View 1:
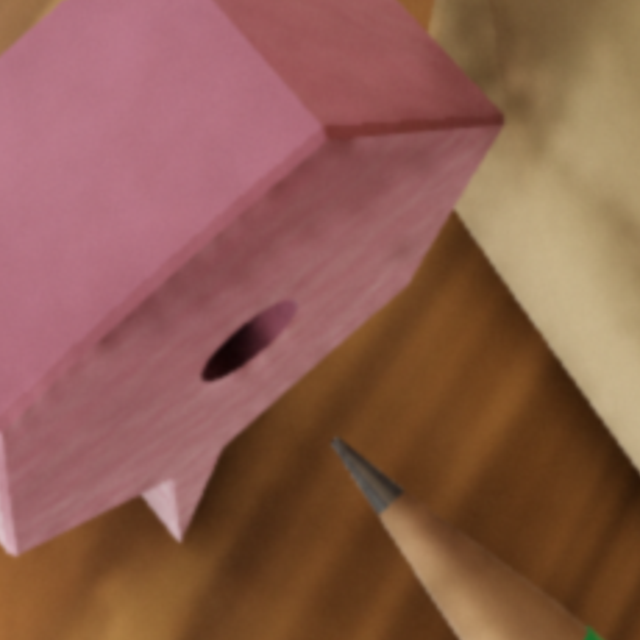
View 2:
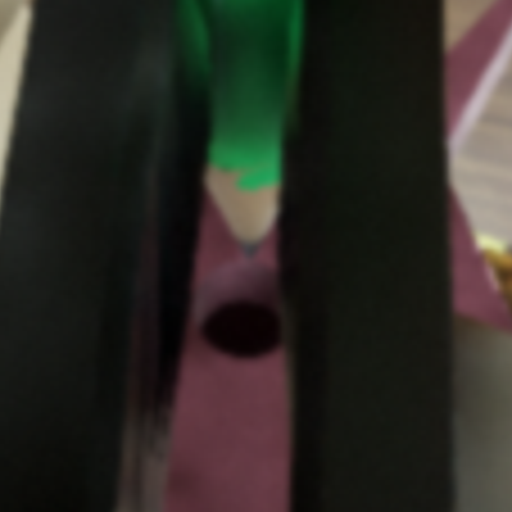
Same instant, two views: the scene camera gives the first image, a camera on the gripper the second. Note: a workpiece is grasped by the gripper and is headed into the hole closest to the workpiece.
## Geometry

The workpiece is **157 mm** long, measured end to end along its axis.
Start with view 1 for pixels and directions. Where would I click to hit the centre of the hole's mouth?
x=250, y=341
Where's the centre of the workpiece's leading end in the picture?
x=333, y=438
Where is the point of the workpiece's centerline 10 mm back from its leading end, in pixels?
x=432, y=546
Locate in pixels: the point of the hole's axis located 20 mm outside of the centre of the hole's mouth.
x=441, y=566
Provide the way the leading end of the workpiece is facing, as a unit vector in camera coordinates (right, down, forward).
[-0.68, -0.73, -0.02]
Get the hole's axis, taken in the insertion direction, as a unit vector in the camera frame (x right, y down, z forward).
[-0.66, -0.75, 0.05]
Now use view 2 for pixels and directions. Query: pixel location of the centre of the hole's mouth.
x=244, y=309
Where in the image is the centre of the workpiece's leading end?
x=250, y=256
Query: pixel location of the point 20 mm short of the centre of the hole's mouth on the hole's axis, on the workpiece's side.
x=245, y=233
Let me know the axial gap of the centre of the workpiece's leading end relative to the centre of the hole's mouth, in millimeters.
8.6 mm
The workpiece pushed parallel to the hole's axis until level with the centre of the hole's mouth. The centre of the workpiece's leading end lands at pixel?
x=249, y=287
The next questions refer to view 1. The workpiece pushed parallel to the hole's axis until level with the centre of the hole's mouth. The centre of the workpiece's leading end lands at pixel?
x=255, y=345
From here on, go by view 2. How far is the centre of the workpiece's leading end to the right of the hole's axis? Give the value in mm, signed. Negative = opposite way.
0.4
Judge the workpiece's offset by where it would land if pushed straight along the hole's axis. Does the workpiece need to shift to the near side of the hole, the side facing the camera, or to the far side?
near
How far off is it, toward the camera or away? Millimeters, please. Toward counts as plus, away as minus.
-1.8 mm
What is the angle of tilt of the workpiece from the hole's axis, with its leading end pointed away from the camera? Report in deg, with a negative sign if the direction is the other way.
-5
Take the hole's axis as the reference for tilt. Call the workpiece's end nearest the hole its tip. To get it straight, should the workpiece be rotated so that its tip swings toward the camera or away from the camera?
Away from the camera
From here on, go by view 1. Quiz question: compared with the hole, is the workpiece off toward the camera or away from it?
Away from it
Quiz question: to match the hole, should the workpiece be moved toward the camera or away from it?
Toward it
